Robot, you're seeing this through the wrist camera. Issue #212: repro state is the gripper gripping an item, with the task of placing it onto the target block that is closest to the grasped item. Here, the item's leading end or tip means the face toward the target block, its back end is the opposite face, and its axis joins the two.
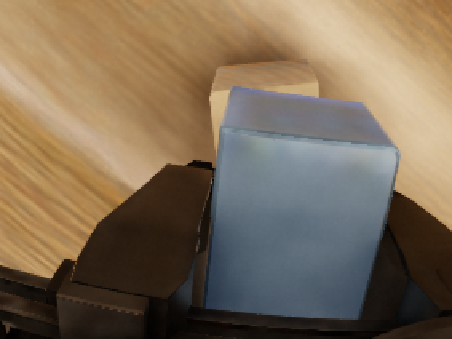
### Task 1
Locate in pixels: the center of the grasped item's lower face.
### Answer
(281, 218)

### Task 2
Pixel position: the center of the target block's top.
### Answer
(271, 188)

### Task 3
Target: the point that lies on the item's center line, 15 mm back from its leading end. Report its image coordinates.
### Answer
(284, 251)

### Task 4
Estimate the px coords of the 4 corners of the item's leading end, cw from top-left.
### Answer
(230, 85), (368, 101), (323, 321), (205, 310)

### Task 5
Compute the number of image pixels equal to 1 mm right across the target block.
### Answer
3.6

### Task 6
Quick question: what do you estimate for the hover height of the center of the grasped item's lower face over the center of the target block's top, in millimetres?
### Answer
26.2

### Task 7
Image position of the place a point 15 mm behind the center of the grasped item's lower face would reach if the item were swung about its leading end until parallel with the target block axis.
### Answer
(285, 253)

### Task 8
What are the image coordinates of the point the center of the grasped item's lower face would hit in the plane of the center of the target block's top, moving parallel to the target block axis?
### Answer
(276, 171)

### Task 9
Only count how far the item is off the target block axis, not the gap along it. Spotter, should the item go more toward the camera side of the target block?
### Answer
No

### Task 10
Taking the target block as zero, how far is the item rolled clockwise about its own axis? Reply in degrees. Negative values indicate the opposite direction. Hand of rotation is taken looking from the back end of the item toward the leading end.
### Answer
11.3

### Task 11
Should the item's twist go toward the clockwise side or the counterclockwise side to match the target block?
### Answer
counterclockwise

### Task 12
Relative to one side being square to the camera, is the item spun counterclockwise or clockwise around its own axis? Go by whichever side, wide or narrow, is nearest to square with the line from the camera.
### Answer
Clockwise

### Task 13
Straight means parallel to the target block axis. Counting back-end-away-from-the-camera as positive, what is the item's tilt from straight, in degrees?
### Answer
-2.3 degrees

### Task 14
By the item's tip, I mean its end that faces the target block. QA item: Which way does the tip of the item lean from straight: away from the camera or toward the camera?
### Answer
The tip leans 2.3° away from the camera.
